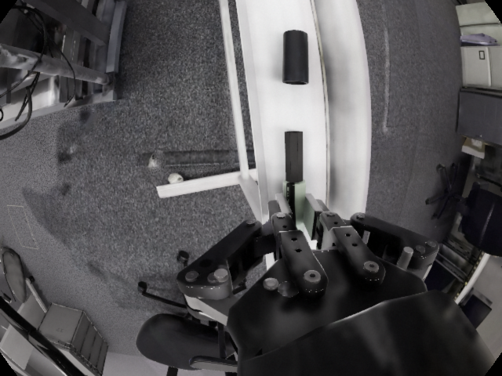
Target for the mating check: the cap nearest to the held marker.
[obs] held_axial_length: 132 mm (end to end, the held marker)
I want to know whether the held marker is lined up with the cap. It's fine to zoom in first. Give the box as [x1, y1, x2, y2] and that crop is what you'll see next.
[190, 30, 360, 200]
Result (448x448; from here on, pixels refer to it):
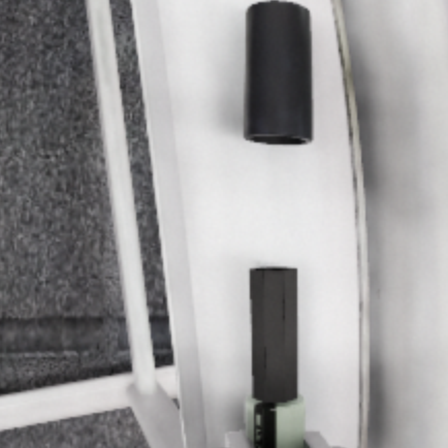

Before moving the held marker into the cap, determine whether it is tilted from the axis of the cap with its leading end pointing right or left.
left

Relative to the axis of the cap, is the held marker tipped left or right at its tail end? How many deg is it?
right, 5°

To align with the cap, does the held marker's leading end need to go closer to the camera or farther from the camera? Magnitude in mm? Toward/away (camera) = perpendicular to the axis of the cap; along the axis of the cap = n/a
Unclear from this view: probably between 8.0 mm closer and 8.0 mm farther. I'd look again from closer, or from another side.

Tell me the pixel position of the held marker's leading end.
(273, 268)

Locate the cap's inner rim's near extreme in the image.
(277, 135)

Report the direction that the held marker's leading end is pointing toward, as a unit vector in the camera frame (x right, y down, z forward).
[-0.07, -0.94, -0.33]

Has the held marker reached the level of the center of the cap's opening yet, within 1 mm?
no

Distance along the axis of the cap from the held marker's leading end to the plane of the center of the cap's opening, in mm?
35.5 mm

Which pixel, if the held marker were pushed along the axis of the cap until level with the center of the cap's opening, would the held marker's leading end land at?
(277, 139)

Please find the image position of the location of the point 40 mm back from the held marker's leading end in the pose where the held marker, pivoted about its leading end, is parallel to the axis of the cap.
(263, 408)

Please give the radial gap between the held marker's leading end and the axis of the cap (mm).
2.0 mm
